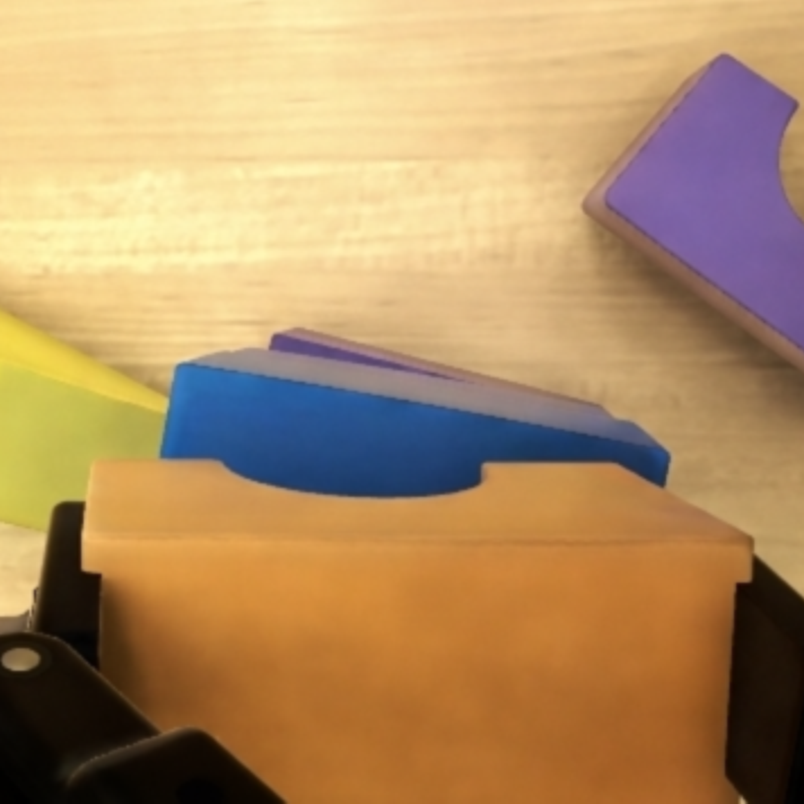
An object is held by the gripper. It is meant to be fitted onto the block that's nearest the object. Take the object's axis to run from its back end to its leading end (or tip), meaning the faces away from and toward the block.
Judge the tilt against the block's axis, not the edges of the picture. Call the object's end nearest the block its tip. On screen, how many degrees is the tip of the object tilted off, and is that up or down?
5°, up

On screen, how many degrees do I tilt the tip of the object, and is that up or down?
5°, down

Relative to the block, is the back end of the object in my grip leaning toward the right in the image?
Yes

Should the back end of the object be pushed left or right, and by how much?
Left, 15°

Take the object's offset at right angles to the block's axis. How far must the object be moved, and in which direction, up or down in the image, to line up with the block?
11.6 mm down

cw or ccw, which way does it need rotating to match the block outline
cw

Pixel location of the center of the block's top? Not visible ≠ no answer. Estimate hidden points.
(367,632)

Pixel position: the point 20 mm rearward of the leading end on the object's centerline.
(378,636)

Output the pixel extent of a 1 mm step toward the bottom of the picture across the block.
6.2

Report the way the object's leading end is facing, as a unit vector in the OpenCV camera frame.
[0.01, -0.14, 0.99]

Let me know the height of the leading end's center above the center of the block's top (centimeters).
1.66

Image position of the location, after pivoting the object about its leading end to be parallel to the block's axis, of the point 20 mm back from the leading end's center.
(337,622)
